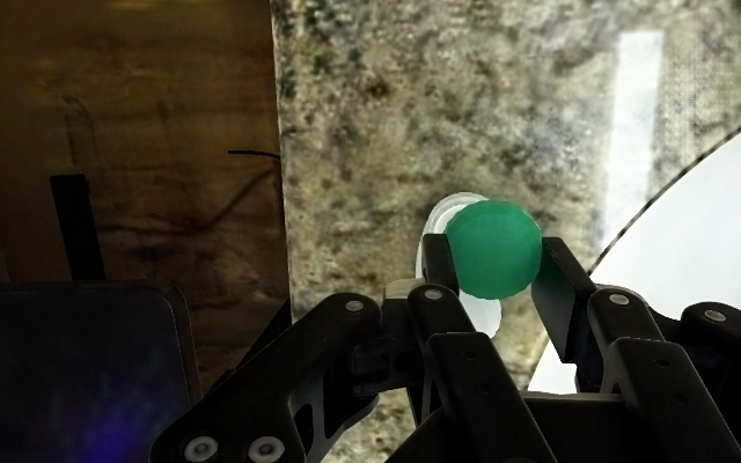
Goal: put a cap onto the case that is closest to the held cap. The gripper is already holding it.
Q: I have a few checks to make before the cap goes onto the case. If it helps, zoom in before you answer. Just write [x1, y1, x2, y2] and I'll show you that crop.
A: [390, 160, 570, 340]
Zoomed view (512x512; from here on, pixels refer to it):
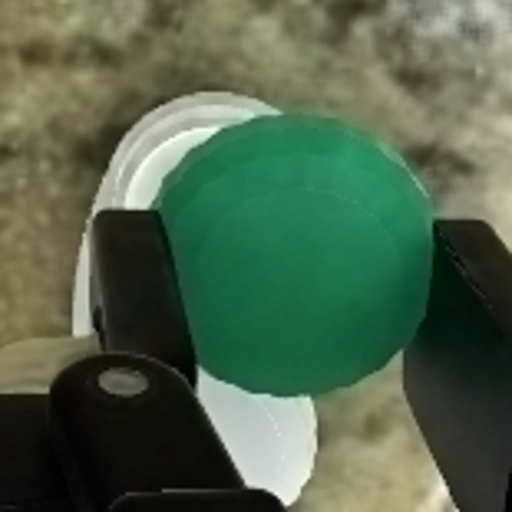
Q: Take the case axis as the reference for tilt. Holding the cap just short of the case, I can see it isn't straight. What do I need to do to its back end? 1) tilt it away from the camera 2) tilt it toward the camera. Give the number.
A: 2
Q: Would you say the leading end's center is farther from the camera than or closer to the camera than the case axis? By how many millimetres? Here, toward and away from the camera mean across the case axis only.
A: closer, 3.3 mm
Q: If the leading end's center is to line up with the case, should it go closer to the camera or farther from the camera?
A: farther
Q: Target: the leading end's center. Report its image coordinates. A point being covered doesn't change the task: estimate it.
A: (285, 246)
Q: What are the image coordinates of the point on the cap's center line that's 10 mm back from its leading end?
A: (295, 283)
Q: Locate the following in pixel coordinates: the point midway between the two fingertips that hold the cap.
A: (281, 288)
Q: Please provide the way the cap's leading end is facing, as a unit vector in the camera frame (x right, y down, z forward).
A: [0.10, -0.36, 0.93]
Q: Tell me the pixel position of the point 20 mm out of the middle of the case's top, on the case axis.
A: (220, 260)
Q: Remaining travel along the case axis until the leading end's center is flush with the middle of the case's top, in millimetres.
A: 29.5 mm
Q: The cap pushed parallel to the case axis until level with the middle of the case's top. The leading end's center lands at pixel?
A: (268, 181)
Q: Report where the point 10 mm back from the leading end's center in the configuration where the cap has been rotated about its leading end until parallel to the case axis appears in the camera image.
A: (292, 273)
